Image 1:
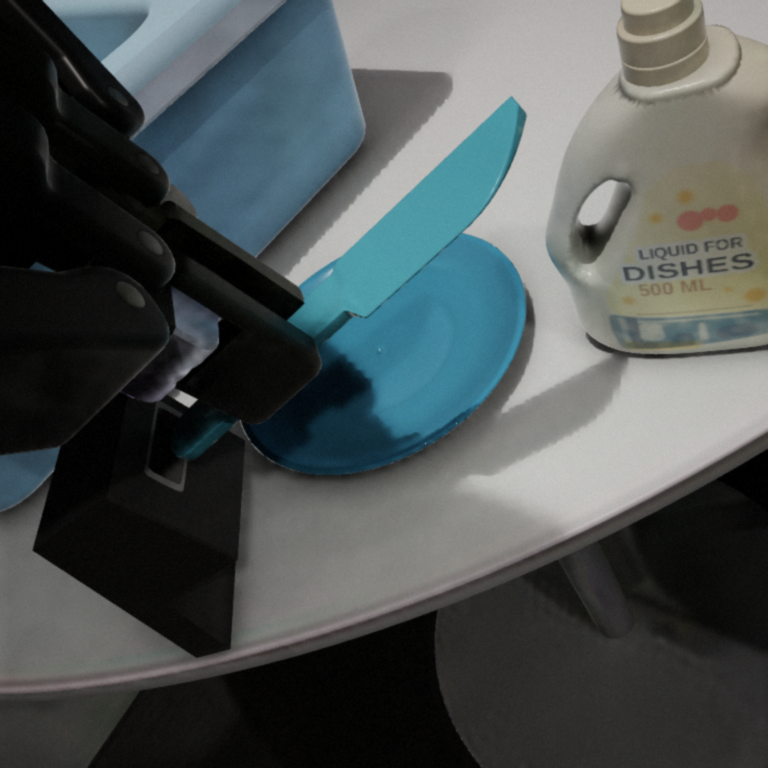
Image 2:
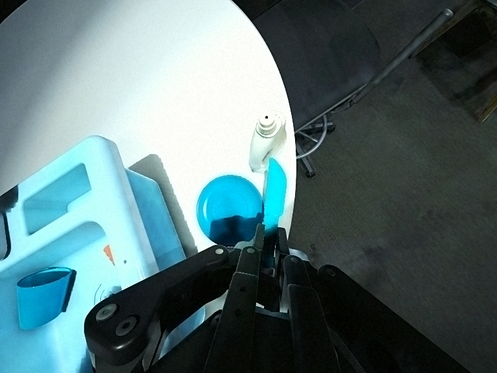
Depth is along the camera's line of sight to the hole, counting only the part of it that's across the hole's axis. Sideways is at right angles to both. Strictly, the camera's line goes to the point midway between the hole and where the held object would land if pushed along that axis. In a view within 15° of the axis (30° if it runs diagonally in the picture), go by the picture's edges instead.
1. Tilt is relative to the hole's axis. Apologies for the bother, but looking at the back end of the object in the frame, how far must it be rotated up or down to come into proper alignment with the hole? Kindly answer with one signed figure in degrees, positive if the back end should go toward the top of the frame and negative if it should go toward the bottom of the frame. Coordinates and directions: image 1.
-6°

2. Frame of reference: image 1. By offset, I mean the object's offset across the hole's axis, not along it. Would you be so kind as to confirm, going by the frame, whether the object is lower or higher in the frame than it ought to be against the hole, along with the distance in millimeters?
Lower, 1.5 mm

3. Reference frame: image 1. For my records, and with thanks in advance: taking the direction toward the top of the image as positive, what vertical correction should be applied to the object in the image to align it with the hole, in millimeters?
+1.5 mm

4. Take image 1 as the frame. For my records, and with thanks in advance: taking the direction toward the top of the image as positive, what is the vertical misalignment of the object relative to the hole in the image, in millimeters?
-1.5 mm

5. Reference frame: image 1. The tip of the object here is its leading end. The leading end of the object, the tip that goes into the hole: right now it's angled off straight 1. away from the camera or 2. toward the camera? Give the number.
2

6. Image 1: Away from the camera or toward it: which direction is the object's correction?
Away from the camera.

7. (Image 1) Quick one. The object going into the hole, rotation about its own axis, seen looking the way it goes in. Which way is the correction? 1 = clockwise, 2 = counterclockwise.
1
